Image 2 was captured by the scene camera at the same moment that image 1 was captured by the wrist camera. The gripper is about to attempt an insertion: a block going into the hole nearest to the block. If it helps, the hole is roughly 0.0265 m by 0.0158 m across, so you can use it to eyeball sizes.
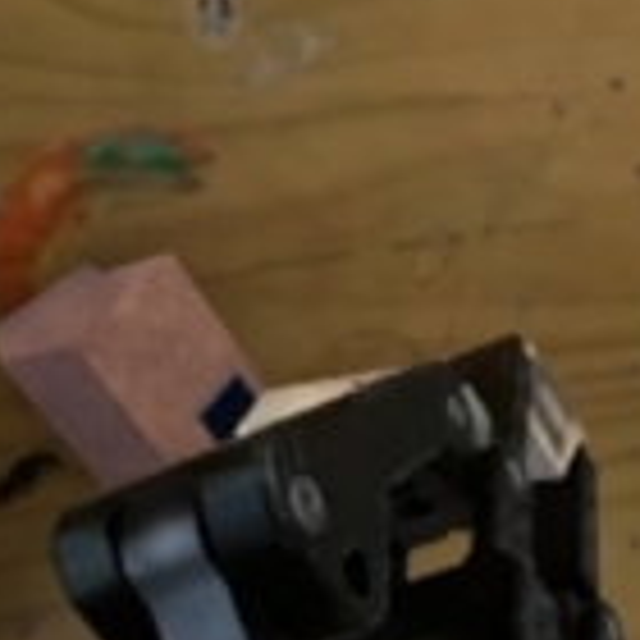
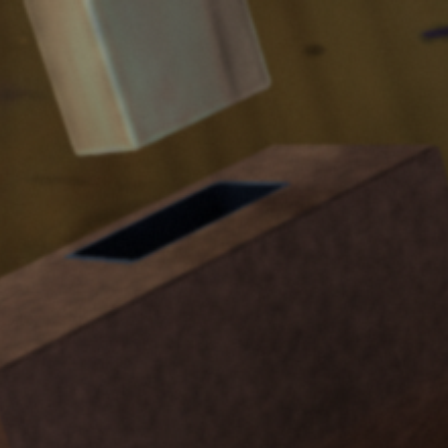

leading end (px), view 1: (278, 448)
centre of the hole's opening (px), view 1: (249, 436)
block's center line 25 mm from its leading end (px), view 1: (358, 438)
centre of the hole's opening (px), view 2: (177, 220)
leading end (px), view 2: (174, 122)
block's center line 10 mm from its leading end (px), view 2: (151, 50)
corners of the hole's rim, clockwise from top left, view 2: (70, 254), (215, 183), (284, 185), (135, 260)
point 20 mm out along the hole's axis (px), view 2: (135, 82)
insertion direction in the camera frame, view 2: [0.30, 0.90, 0.31]
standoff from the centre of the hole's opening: 0.014 m
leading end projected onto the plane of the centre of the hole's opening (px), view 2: (203, 218)
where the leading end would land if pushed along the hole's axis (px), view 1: (239, 452)
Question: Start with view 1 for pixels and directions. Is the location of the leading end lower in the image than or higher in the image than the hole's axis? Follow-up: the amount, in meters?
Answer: 0.004 m lower
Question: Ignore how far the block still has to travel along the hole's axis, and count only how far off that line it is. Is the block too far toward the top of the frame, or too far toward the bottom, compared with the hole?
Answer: Too far toward the bottom
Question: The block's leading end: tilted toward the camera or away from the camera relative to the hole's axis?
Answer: toward
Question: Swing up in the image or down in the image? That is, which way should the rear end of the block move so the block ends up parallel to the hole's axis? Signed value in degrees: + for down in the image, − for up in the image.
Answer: 1
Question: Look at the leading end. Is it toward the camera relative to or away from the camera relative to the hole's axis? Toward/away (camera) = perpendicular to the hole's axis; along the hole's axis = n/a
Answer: toward
